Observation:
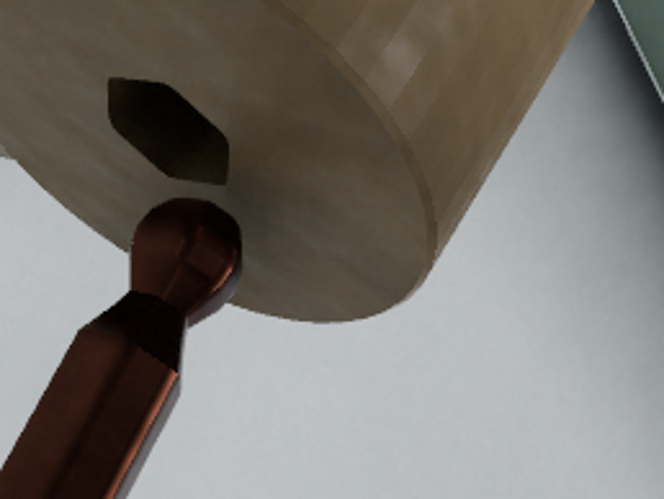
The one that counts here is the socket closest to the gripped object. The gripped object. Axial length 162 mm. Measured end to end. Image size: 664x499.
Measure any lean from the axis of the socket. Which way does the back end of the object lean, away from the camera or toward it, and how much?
Away from the camera, 5 degrees.

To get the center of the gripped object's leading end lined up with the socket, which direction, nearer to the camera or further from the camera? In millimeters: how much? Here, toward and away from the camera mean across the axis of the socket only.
1.7 mm nearer

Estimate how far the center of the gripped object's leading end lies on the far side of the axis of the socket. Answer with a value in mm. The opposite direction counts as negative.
+1.7

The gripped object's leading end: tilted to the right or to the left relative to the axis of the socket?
left

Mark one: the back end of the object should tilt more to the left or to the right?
left

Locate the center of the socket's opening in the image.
(167, 131)

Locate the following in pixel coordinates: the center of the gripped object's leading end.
(210, 214)

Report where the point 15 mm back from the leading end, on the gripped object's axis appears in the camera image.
(114, 389)

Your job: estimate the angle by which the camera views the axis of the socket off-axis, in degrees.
61

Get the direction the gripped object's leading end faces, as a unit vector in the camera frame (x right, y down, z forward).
[0.46, -0.78, 0.42]

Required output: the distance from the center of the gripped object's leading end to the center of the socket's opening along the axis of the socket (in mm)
2.5

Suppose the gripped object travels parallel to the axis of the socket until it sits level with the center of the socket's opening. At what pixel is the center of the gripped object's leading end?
(228, 189)
